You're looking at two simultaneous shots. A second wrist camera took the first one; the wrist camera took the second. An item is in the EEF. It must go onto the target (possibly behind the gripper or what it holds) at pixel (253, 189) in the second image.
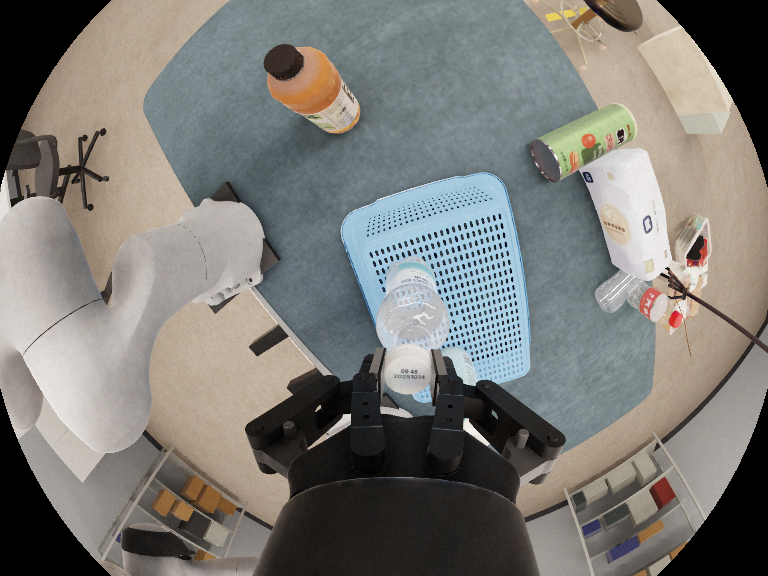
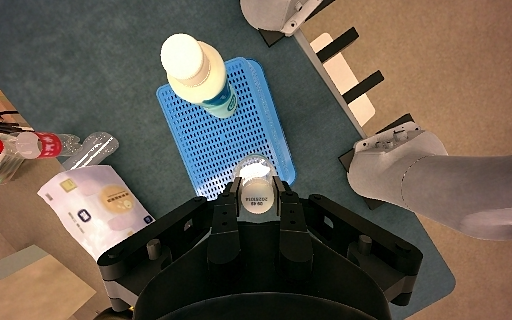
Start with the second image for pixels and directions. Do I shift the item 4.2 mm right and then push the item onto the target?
No. That move goes the wrong way. Tilt the item's rear end 3° closer to the camera, pivoting on its leading end. Move the item 4.2 mm left. Then guide it straight on.
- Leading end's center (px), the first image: x=407, y=363
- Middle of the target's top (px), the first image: x=414, y=356
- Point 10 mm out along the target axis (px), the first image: x=414, y=365
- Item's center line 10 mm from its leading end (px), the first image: x=407, y=372
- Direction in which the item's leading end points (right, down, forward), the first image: [0.08, -0.32, 0.94]
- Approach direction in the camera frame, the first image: [0.07, -0.36, 0.93]
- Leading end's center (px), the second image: x=257, y=192
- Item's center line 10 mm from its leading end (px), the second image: x=257, y=196
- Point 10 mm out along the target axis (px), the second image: x=253, y=192
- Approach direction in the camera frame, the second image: [0.02, -0.10, 0.99]
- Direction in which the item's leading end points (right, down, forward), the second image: [0.00, -0.15, 0.99]
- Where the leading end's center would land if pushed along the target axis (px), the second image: x=257, y=189
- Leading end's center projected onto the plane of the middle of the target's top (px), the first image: x=407, y=356
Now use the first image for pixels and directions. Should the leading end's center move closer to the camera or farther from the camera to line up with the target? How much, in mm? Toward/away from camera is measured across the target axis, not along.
0.4 mm farther
